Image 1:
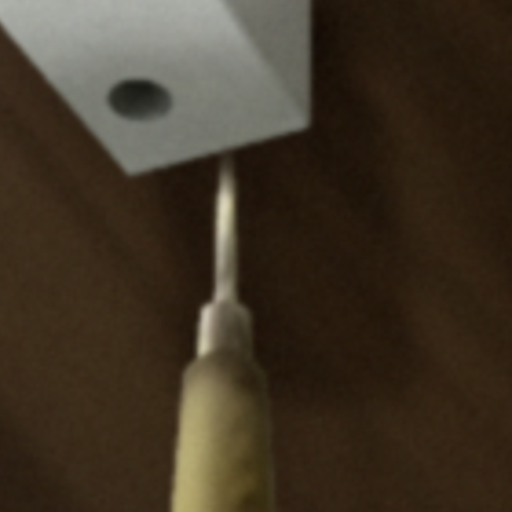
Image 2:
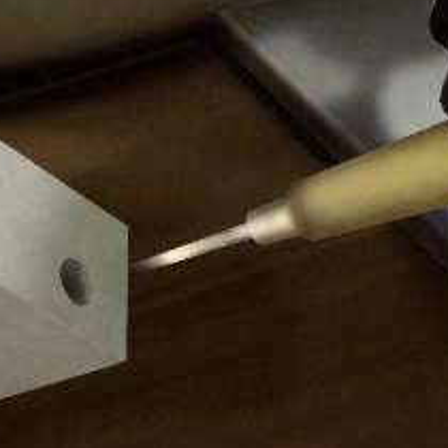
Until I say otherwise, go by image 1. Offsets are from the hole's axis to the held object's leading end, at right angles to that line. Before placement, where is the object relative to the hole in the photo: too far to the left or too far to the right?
It's too far to the right.
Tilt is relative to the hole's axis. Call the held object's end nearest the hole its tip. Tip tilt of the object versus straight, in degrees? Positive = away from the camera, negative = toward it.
-2°
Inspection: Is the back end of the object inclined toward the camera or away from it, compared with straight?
The back end is inclined 2° away from the camera.
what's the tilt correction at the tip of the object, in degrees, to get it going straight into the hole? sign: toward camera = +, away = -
-2°
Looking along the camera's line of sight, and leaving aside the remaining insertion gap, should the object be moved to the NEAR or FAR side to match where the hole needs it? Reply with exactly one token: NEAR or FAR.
NEAR
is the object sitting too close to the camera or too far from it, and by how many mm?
too far from the camera, 4.6 mm
